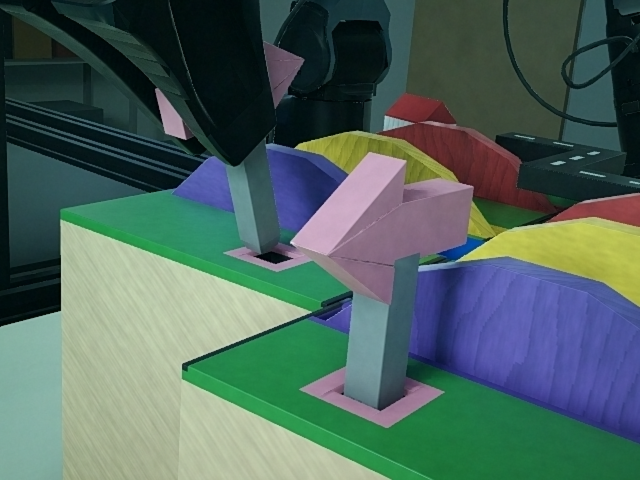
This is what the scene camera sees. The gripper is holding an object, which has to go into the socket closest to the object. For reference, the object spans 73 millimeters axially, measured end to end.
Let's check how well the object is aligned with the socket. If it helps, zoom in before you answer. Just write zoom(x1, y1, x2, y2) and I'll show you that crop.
zoom(210, 140, 340, 270)
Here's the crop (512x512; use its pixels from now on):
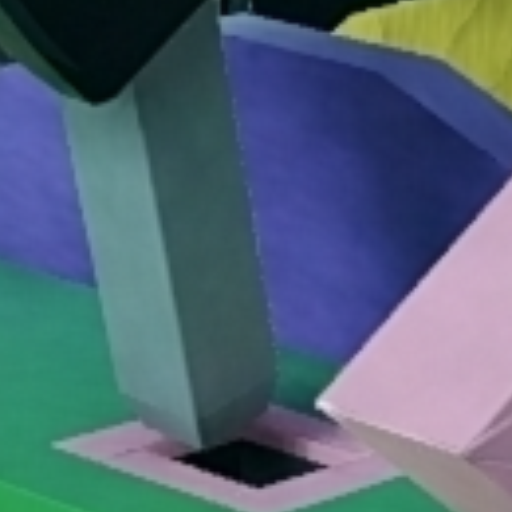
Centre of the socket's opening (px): [250, 452]
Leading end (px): [206, 420]
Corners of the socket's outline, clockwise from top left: [145, 448], [243, 420], [354, 456], [257, 486]
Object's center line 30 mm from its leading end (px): [147, 104]
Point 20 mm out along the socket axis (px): [265, 223]
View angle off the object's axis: 59.8°
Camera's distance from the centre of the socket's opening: 28.5 cm
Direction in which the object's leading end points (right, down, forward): [0.13, 0.85, 0.51]
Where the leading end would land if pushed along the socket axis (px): [205, 439]
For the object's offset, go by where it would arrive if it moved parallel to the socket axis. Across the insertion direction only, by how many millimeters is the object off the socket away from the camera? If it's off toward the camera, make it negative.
+2.8 mm
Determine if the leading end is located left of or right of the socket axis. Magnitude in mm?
Left, 3.9 mm
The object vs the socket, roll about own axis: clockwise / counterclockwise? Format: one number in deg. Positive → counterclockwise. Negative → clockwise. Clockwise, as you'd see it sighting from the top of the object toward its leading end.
-5.3
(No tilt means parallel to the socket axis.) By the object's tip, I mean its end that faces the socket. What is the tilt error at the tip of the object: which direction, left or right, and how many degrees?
Right, 12.1°
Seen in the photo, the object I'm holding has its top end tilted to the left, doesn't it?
Yes
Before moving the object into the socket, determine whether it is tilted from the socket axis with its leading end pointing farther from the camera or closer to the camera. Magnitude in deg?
Farther, 13.5°
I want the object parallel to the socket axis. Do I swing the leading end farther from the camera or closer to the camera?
Closer
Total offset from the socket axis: 4.8 mm
